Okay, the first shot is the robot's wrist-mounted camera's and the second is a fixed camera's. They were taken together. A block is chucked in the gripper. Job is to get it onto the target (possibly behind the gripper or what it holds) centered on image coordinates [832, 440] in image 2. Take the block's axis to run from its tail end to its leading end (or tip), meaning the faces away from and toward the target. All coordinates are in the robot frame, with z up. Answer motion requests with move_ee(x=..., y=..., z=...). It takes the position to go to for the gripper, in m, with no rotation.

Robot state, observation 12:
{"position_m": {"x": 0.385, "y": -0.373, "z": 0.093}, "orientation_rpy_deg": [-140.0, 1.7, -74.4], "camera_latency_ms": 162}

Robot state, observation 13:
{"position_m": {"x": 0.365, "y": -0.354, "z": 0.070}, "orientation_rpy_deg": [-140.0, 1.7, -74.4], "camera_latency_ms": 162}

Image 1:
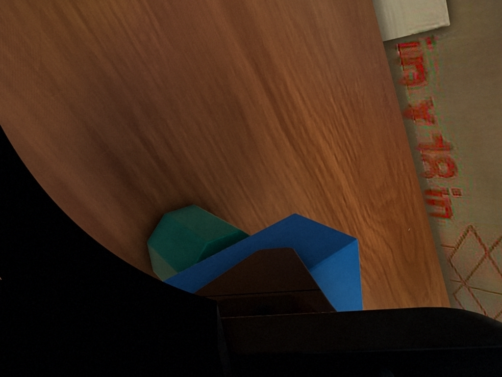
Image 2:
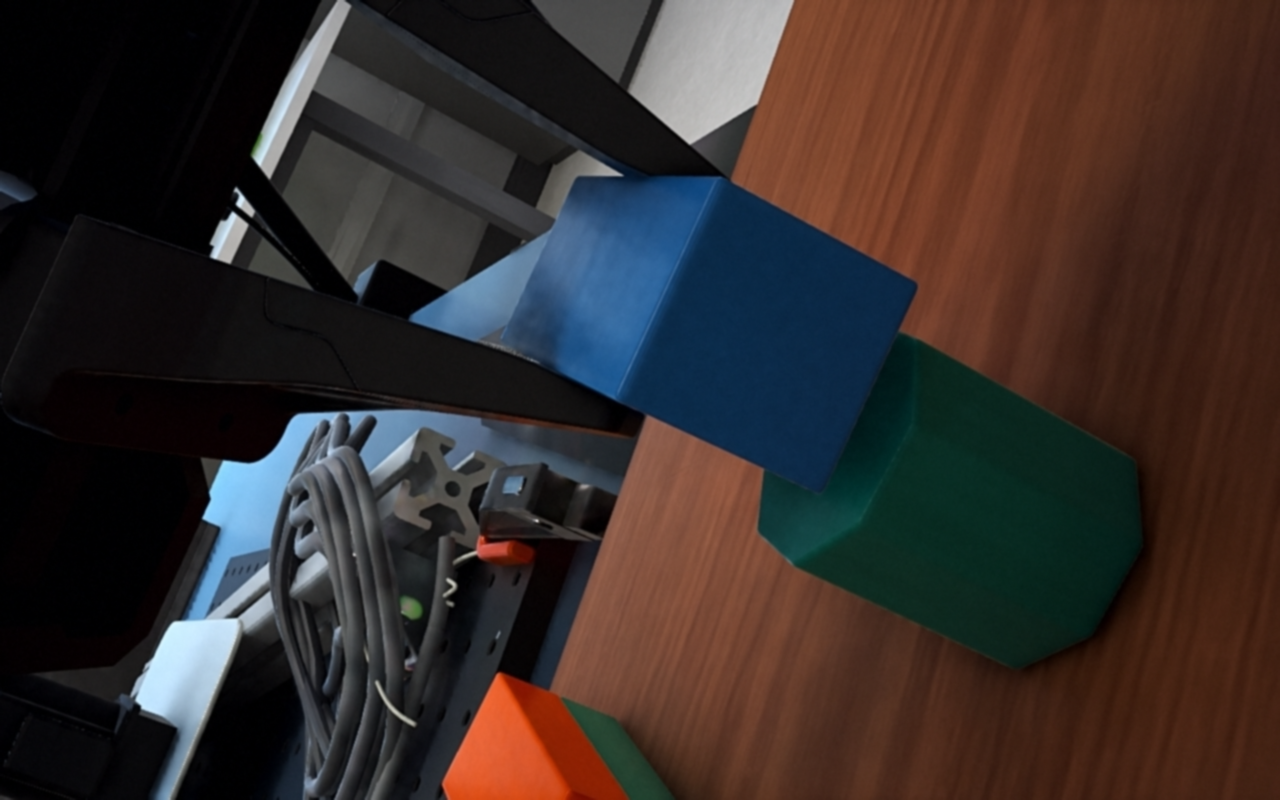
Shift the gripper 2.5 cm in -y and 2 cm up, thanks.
move_ee(x=0.365, y=-0.379, z=0.090)

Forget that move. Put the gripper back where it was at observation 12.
move_ee(x=0.385, y=-0.373, z=0.093)

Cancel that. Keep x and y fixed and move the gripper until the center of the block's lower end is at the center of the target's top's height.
move_ee(x=0.365, y=-0.354, z=0.058)

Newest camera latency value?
162 ms
